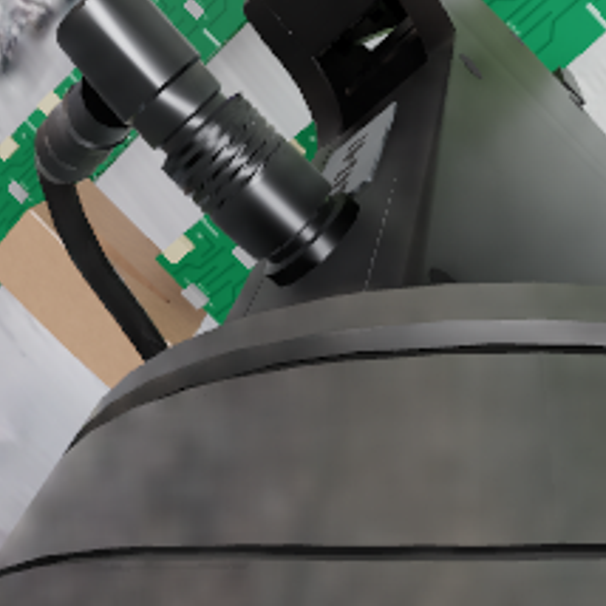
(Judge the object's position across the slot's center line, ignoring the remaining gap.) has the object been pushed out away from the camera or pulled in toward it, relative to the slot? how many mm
pushed out away from the camera, 8 mm
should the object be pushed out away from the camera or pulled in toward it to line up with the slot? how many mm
pulled in toward the camera, 8 mm
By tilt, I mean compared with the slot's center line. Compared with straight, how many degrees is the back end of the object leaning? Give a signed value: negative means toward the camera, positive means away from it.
-13°
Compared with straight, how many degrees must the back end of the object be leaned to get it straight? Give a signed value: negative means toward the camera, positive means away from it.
+13°
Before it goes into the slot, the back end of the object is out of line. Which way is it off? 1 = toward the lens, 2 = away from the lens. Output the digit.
1
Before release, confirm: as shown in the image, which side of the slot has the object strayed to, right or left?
Right
